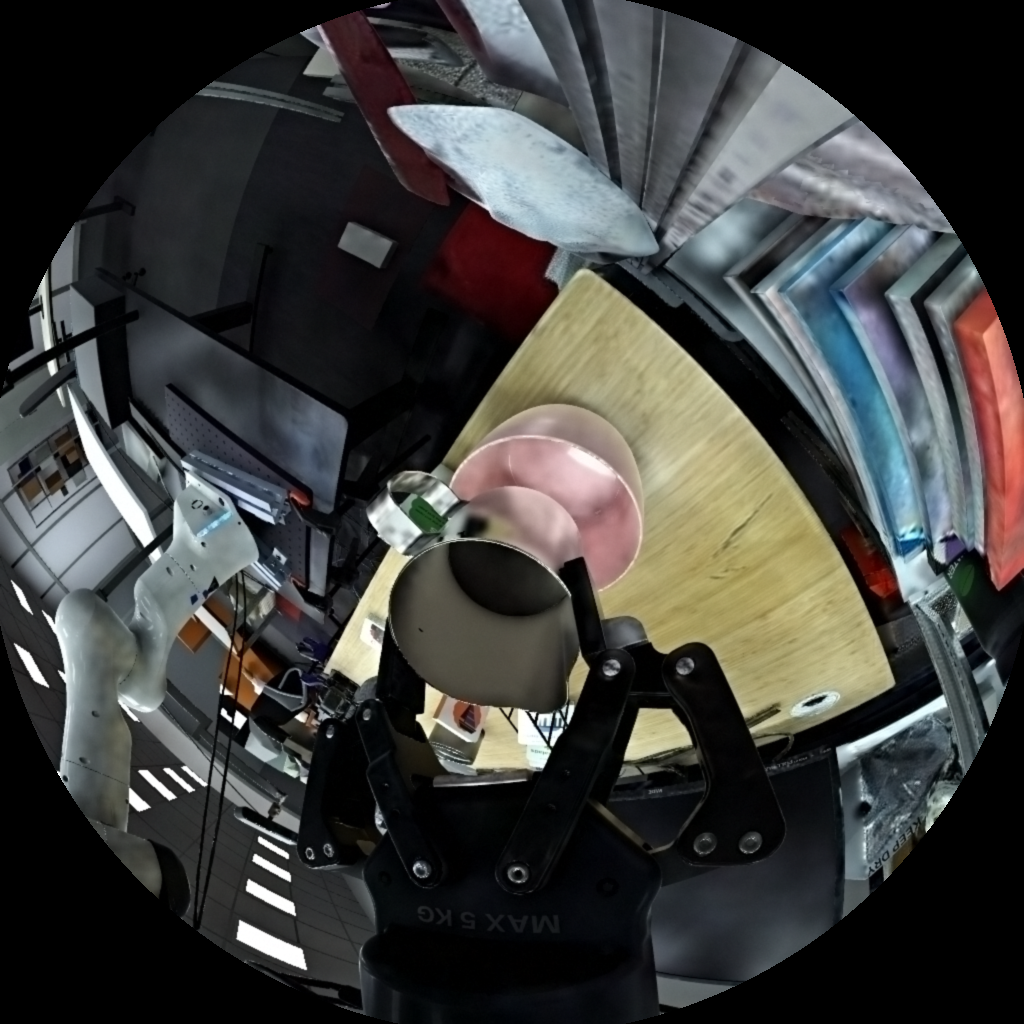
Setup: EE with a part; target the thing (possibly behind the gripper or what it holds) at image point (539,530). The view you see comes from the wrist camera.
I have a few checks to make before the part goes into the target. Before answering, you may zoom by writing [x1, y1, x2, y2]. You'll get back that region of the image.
[310, 300, 790, 780]
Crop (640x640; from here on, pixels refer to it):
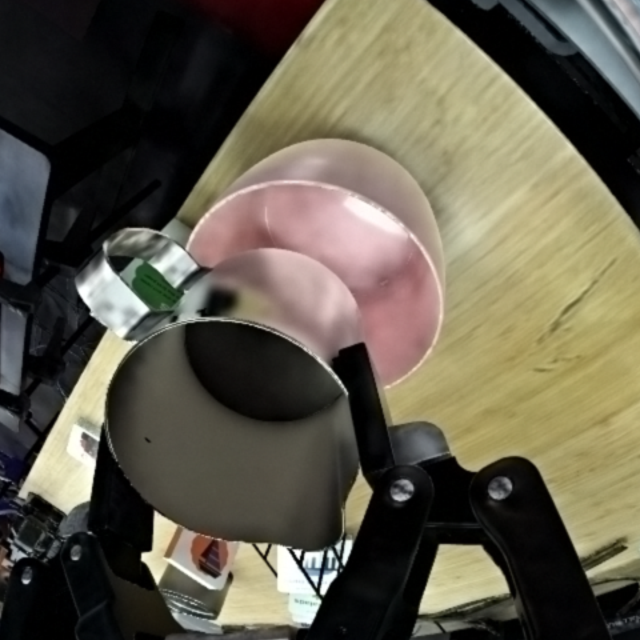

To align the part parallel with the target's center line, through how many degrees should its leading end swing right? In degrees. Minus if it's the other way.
1

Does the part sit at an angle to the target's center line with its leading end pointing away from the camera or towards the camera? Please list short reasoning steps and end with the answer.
If it were straight, the part would be seen about 45° from end-on
It's seen about 21° from end-on
Its back end leans 45 - 21 = 24° towards the camera, so its leading end points away from the camera
Final answer: Away

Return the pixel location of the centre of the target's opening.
(306, 307)

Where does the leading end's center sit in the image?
(271, 340)

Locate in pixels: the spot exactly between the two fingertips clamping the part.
(235, 385)

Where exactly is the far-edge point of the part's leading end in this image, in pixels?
(240, 415)

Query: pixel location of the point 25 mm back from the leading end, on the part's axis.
(261, 362)

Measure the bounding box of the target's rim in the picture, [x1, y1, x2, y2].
[185, 185, 438, 397]

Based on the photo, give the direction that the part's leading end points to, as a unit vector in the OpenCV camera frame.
[0.14, -0.21, 0.97]

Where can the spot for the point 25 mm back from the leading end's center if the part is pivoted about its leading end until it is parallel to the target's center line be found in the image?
(252, 383)

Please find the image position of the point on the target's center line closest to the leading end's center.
(289, 349)
